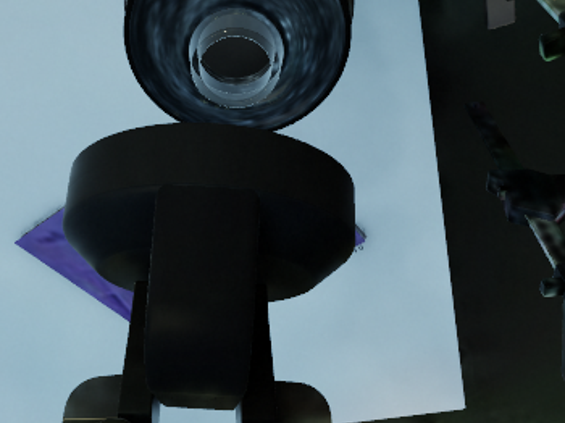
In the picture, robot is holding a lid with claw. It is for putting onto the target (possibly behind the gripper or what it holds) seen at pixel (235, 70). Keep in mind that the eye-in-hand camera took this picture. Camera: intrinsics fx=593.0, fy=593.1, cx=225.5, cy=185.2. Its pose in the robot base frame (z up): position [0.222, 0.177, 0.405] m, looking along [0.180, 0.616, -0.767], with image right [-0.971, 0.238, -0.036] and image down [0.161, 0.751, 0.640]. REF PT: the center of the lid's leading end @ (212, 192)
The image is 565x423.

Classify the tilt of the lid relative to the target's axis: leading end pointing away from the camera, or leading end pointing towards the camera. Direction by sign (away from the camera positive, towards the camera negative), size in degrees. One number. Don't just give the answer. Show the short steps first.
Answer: If it were straight, the lid would be seen about 41° from end-on
It's seen about 66° from end-on
Its back end leans 66 - 41 = 25° away from the camera, so its leading end points towards the camera
Answer: -25

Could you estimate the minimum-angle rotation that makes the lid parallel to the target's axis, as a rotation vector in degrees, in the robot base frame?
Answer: [25, -7, 0]

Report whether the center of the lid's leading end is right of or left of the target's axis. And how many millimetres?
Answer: Left, 4.3 mm

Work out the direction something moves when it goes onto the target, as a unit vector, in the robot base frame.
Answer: [0.00, 0.00, -1.00]

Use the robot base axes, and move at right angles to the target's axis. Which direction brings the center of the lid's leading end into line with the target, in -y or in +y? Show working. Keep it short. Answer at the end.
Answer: Move right ≈ 4.3 mm, along [-0.96, 0.29, 0.00]
Move away from the camera ≈ -13.2 mm, along [0.29, 0.96, 0.00]
y: 4.3 × 0.29 + -13.2 × 0.96 = -11.4 mm
Answer: -y

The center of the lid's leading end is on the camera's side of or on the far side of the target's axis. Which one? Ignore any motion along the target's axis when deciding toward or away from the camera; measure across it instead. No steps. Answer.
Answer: Far side

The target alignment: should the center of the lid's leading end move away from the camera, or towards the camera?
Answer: Towards

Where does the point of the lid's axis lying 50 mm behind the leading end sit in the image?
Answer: (199, 385)

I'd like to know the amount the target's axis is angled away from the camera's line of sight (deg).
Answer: 29°

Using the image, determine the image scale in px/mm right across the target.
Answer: 3.2

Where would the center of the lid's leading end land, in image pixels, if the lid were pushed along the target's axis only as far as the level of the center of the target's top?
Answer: (219, 105)

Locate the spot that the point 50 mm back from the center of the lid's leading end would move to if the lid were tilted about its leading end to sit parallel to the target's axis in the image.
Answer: (199, 349)

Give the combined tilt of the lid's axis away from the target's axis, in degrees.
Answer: 26°
